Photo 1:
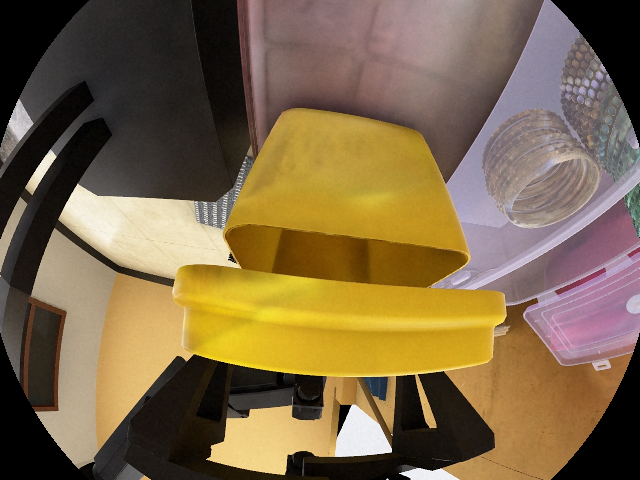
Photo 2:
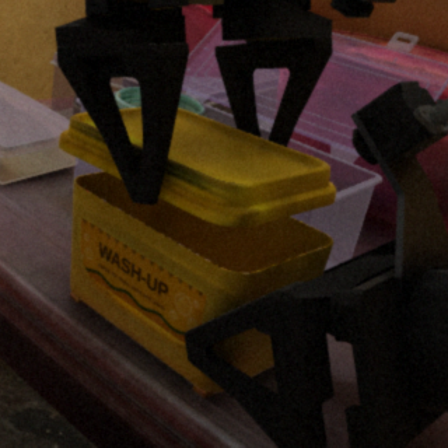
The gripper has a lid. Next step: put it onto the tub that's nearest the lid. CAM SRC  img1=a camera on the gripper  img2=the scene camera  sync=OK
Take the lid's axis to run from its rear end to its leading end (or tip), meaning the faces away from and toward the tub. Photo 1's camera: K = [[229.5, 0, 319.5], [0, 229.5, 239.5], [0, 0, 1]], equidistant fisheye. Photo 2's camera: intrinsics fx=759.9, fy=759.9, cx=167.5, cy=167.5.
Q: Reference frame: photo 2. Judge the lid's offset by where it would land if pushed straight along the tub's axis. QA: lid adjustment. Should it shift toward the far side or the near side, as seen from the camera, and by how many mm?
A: Near side, 3.5 mm
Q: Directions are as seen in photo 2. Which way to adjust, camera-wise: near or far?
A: Near.
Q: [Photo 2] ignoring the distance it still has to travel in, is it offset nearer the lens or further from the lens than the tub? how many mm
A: further from the lens, 3.5 mm
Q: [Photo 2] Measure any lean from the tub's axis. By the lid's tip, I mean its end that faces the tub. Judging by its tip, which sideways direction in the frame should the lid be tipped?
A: Left
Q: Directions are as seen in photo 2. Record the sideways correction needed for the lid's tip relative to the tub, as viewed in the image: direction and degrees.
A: Left, 2°
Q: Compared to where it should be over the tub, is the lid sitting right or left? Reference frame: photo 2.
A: left
